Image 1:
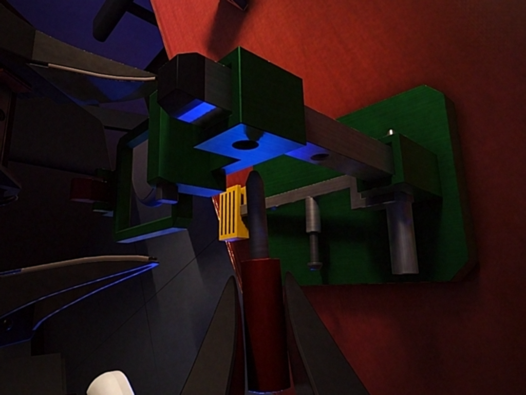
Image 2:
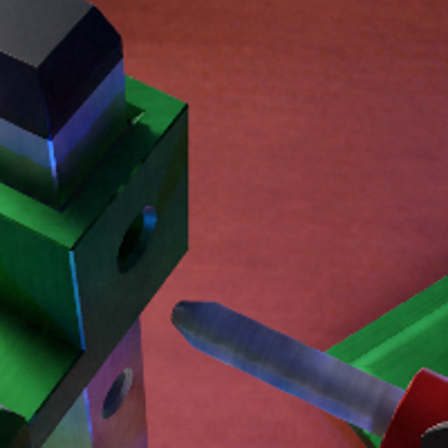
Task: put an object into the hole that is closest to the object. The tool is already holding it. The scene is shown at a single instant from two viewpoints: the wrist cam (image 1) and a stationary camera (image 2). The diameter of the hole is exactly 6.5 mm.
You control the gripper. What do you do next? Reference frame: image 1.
Shift the object 2.4 mm left and 6.0 mm toward the camera. Then push it straight in.
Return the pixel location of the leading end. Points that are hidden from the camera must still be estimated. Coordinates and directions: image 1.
x=253, y=171
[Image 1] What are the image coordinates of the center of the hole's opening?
x=245, y=144
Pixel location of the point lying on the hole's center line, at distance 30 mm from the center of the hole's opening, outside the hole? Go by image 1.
x=248, y=239
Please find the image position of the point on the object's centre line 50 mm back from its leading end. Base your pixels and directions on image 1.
x=265, y=332
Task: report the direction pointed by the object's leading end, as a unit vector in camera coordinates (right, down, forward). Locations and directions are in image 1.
[-0.07, -0.97, 0.24]
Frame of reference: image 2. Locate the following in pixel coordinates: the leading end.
x=174, y=310
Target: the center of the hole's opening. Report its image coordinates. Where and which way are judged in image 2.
x=134, y=239
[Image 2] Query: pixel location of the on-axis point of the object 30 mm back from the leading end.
x=405, y=420
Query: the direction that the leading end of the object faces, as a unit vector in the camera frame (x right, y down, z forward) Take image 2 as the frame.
[-0.88, -0.43, 0.22]
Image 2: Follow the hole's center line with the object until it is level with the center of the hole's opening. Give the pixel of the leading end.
x=123, y=284
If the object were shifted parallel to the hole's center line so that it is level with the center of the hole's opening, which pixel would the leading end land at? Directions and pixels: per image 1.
x=253, y=150
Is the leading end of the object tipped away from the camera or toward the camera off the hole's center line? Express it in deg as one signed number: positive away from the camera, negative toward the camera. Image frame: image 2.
-2
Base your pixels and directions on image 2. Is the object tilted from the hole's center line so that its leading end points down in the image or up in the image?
down
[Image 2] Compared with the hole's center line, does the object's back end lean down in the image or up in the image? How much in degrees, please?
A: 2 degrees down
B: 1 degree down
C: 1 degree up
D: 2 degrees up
D
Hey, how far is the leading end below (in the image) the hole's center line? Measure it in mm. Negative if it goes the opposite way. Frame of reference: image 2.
5.3
